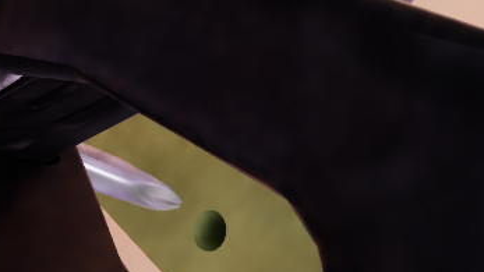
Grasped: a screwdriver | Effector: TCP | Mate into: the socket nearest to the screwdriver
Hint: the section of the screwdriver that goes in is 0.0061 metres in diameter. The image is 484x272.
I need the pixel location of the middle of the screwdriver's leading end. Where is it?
[178, 203]
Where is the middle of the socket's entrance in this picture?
[209, 230]
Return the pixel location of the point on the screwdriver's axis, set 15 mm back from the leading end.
[110, 175]
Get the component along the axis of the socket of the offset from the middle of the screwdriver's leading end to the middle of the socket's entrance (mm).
9.7 mm
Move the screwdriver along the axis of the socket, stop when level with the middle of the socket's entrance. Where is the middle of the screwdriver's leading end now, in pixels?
[214, 213]
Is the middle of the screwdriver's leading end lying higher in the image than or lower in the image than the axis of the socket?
Higher
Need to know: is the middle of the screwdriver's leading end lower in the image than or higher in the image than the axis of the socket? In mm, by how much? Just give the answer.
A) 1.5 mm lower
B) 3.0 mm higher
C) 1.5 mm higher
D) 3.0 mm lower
B
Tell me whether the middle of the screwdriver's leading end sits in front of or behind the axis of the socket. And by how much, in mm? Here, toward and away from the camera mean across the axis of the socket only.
In front, 0.3 mm
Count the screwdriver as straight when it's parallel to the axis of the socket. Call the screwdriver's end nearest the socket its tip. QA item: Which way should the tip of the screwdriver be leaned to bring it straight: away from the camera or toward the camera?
The tip should be leaned 9° away from the camera.
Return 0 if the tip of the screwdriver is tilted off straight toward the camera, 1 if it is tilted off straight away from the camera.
0
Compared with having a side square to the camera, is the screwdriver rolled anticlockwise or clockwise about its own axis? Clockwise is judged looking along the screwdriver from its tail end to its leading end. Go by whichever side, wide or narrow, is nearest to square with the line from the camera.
Clockwise
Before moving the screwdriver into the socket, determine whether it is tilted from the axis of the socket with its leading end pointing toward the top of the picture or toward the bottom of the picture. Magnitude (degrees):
Down, 5°
